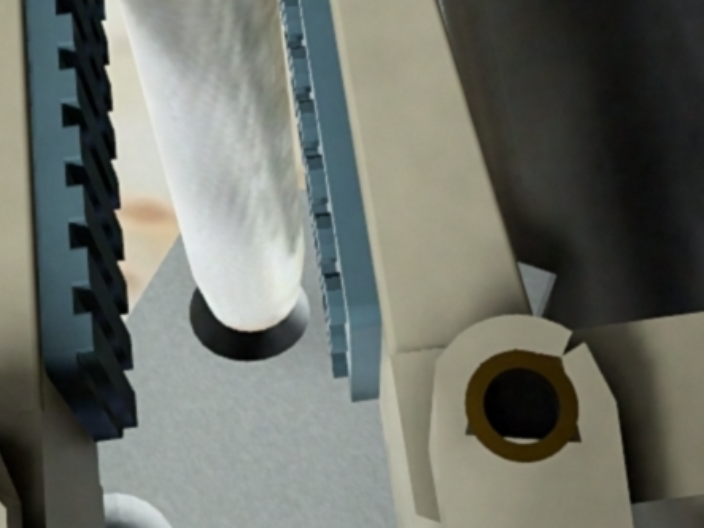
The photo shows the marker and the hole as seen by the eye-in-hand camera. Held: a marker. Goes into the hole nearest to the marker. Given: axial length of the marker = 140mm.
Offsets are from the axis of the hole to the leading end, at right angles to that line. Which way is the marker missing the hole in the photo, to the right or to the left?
It's missing it to the right.

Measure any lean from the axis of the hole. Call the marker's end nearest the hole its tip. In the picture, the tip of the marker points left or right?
right

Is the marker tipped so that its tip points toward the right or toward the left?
Its tip points toward the right.

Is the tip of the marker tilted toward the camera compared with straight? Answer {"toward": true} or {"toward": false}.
{"toward": false}

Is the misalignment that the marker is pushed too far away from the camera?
No

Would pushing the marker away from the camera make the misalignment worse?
No

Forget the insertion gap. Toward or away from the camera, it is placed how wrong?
Too much toward the camera
